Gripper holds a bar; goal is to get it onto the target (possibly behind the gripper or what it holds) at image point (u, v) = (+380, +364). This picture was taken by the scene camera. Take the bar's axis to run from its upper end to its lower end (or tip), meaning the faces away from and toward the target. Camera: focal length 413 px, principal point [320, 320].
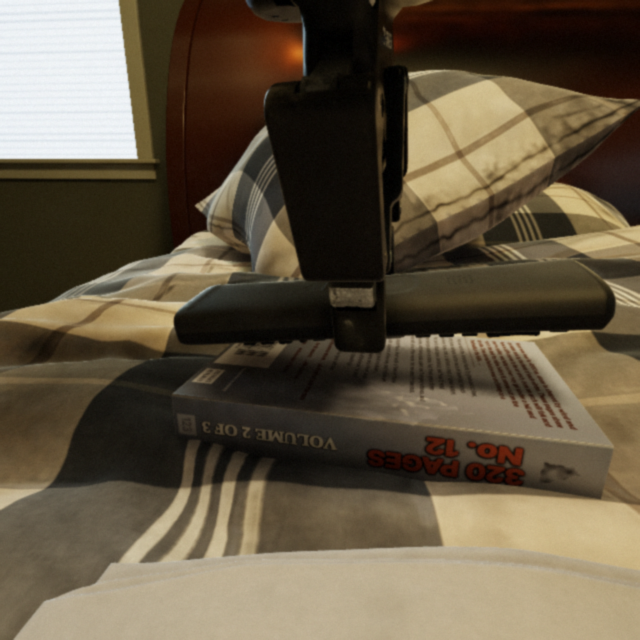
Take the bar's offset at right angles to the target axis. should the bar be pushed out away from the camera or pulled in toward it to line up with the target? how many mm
pushed out away from the camera, 2.2 mm

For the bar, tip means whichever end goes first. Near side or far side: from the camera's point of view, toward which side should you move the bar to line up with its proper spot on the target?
Far side

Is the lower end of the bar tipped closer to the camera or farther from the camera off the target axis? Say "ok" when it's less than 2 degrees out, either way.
farther

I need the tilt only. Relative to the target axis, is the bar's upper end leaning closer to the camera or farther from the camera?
closer

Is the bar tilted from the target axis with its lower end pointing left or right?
right

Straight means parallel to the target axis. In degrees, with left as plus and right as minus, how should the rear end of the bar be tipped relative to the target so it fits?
-8°

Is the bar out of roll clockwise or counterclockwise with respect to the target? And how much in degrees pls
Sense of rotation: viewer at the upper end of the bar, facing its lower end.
0 degrees

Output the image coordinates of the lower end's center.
[384, 326]

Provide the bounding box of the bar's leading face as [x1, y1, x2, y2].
[234, 304, 569, 347]

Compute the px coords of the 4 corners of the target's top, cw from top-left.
[170, 394], [256, 321], [534, 341], [617, 447]

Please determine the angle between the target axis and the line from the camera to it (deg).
66 degrees

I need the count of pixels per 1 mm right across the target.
2.0

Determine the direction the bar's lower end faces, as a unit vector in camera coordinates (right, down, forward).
[0.14, 0.92, 0.37]

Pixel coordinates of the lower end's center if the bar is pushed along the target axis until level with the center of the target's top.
[382, 366]
